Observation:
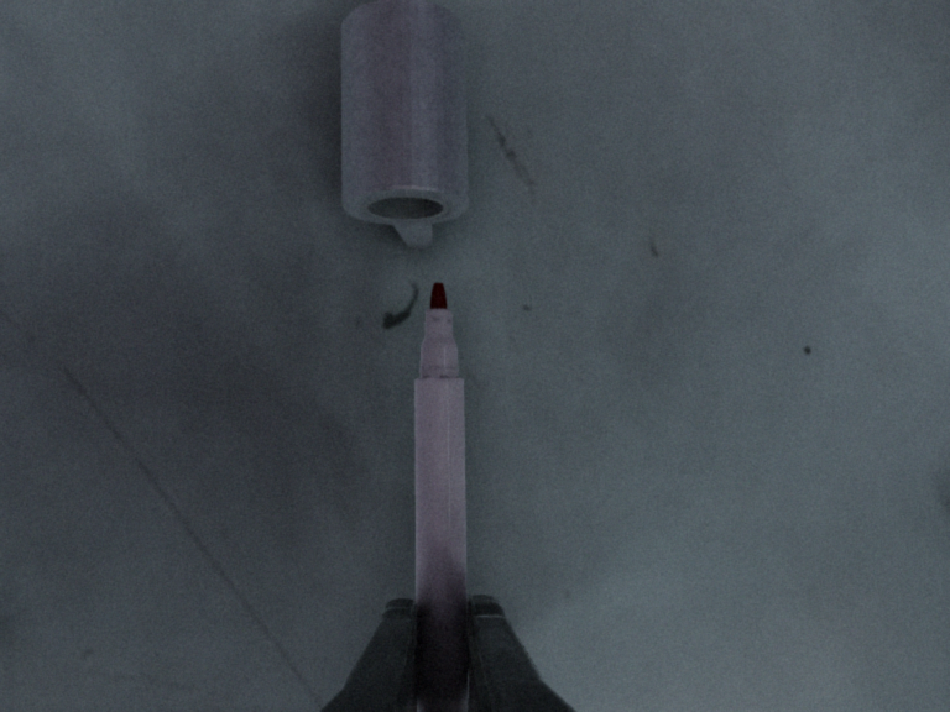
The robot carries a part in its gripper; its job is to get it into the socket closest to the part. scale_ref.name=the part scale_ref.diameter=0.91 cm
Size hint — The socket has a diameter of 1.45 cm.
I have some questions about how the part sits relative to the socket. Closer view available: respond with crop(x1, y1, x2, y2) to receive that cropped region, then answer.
crop(270, 120, 670, 520)
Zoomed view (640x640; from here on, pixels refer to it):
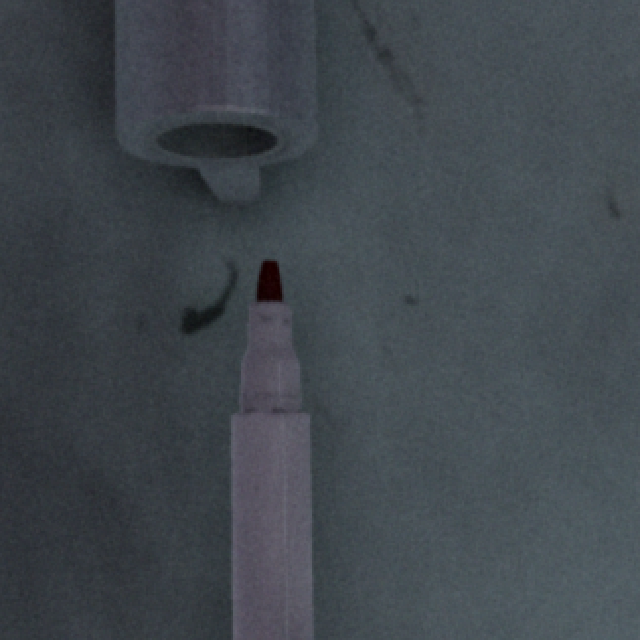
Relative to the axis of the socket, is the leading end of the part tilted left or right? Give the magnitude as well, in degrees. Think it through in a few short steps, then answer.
Leading end at (269, 260)
30 mm back along its center line: (271, 516)
If it were straight, that would be at (274, 516)
The difference has a component of 2.1 px left
At about 8.66 px/mm, that's 2.1 / 8.66 = 0.2 mm
Its rear end leans asin(0.2 / 30) = 0° that way
Final answer: 0°
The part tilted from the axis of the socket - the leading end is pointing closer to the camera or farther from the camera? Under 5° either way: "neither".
neither
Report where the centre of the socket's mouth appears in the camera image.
(217, 141)
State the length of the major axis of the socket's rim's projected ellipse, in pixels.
120
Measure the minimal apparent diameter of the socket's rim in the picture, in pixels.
35
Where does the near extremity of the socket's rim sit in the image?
(215, 123)
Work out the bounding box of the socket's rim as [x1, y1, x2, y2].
[157, 123, 277, 158]
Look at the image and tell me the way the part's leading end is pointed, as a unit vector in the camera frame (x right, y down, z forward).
[-0.01, -1.00, 0.10]
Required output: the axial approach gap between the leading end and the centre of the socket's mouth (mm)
15.1
